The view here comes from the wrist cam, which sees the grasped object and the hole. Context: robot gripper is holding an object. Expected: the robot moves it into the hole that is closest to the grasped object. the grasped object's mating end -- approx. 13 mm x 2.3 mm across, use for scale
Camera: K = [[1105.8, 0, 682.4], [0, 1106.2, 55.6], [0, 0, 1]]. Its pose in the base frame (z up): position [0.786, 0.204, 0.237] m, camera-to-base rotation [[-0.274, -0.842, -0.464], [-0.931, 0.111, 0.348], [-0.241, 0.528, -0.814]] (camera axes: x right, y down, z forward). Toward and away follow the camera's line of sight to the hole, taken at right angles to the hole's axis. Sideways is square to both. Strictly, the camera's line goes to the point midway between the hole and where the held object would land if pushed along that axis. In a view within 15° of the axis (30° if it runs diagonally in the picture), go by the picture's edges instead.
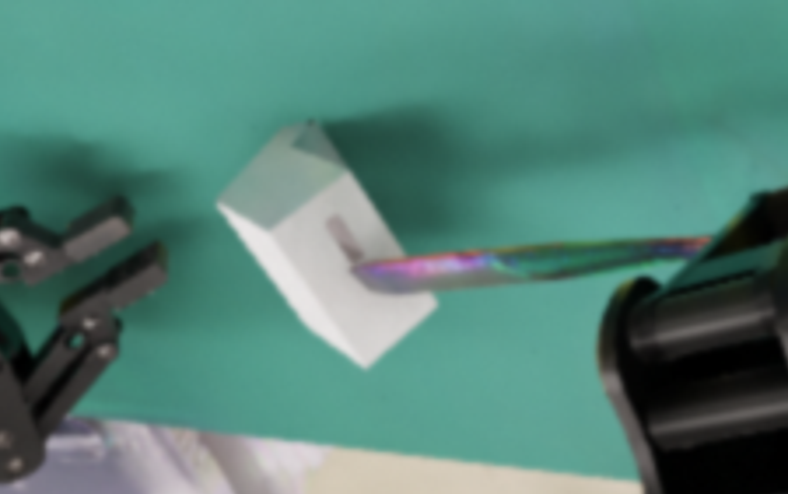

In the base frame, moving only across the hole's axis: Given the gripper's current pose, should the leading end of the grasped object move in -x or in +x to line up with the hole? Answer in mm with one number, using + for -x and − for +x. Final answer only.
-10.0
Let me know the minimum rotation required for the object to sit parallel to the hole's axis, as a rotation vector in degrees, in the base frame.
[-19, -5, -4]
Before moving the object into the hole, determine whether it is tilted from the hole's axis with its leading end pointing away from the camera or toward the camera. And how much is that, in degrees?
3.2° toward
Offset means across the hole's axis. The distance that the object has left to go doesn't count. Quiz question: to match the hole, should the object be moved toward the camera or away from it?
Toward it
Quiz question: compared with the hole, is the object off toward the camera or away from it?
Away from it
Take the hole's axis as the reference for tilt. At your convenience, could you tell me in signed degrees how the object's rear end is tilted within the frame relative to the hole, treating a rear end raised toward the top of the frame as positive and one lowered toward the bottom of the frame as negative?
+19.5°
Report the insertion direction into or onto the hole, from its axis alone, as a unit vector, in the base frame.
[-0.12, 0.85, -0.52]
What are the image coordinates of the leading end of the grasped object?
[362, 279]
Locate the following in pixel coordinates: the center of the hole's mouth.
[345, 239]
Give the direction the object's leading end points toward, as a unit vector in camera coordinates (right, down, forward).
[-0.78, 0.18, 0.60]
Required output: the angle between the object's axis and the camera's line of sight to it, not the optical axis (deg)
35.6
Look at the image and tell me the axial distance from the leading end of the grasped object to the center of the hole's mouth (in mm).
5.1
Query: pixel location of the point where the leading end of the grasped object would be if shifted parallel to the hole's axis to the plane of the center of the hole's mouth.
[354, 275]
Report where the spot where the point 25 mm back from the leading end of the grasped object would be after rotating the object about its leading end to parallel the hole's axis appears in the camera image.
[403, 303]
